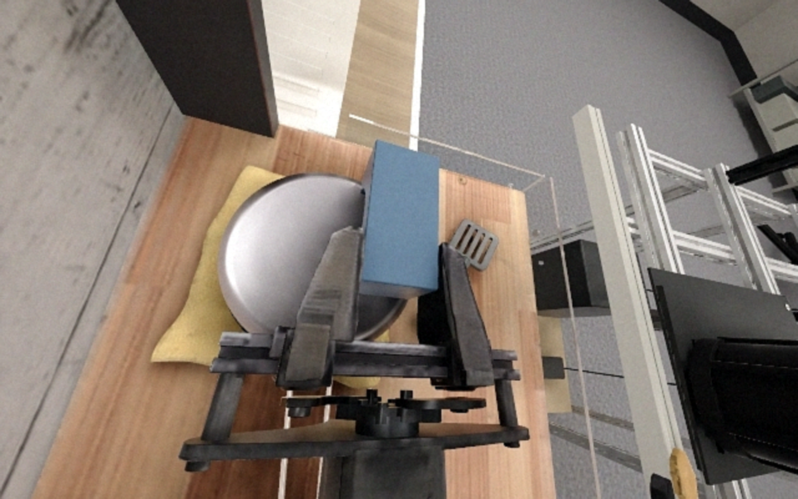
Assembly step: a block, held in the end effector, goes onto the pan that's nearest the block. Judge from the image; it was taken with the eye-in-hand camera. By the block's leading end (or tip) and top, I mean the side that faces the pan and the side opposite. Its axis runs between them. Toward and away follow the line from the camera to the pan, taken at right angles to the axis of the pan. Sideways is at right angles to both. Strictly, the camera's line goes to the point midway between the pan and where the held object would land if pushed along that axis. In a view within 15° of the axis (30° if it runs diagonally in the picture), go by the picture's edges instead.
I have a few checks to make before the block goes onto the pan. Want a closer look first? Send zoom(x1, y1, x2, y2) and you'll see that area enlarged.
zoom(110, 29, 580, 499)
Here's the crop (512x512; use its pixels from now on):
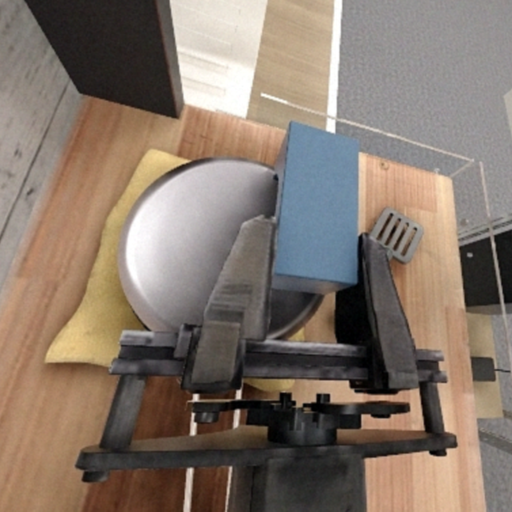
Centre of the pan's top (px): x=239, y=244
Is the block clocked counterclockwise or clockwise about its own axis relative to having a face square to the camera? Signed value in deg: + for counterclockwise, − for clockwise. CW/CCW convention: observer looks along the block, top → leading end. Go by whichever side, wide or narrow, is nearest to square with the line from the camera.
31.3
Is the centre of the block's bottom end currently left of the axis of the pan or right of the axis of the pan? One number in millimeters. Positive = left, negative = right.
-18.6
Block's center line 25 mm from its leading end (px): x=318, y=202
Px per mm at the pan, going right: 2.4
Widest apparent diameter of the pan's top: 211 px
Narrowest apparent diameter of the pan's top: 194 px
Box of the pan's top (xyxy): [122, 157, 332, 351]
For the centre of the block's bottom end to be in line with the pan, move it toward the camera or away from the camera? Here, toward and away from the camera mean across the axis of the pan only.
Toward
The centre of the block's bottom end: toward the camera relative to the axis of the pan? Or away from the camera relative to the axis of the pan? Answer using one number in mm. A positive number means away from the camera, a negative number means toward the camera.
21.7
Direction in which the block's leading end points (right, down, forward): [-0.33, 0.29, 0.90]
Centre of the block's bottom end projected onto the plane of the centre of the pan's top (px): x=299, y=226
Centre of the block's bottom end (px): x=299, y=225
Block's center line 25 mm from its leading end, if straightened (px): x=317, y=203
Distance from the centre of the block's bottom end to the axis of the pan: 28.5 mm
